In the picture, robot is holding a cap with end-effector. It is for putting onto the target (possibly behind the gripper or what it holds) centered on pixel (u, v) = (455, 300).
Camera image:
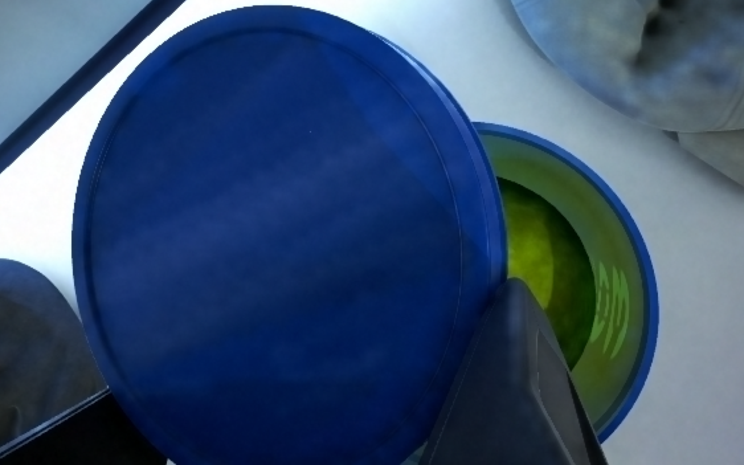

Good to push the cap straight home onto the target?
No. Swing the cap's rear end 10 degrees right and 4 degrees toward the top of the picture, pivoting on its leading end. Move the cap 27 mm right and 11 mm toward the bottom of the picture. Then guide it straight on.
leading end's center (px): (275, 247)
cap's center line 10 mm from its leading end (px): (241, 251)
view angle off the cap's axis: 32 degrees
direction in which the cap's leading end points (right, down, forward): [0.46, 0.00, 0.89]
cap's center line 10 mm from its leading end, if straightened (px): (250, 247)
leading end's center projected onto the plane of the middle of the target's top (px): (328, 248)
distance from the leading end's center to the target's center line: 29 mm
